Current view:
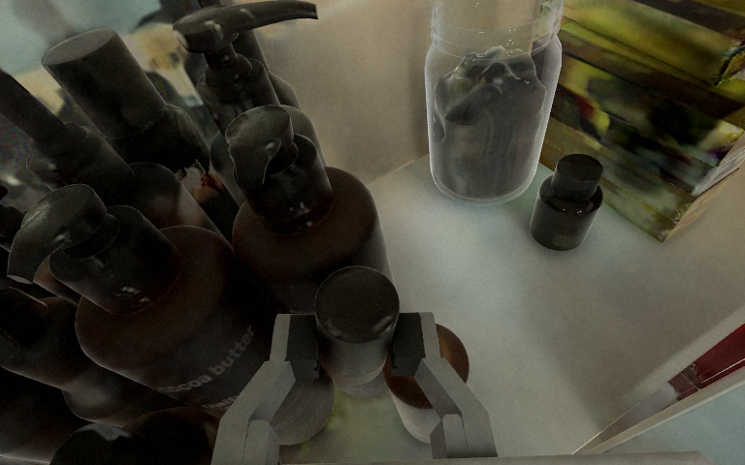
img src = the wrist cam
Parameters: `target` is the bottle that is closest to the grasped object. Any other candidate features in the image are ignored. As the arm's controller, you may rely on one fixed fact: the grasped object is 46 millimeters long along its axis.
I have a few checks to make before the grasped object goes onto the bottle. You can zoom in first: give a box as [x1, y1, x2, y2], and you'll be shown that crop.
[250, 205, 510, 465]
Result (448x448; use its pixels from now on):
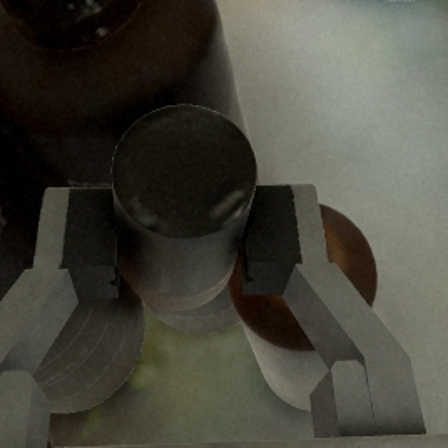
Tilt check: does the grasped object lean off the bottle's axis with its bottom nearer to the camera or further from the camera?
further
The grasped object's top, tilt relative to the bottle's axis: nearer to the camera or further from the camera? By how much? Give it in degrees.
nearer, 5 degrees
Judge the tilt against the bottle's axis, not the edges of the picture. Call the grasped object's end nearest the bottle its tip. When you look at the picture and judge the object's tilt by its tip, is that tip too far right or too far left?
The tip is too far left.
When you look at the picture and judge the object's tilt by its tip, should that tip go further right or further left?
The tip should go further right.
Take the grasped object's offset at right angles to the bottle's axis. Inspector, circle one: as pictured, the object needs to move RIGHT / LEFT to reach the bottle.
Right
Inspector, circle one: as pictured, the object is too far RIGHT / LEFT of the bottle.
Left
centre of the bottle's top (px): (298, 260)
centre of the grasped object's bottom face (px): (177, 252)
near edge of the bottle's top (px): (318, 308)
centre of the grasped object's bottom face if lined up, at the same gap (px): (290, 216)
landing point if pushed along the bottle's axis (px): (200, 292)
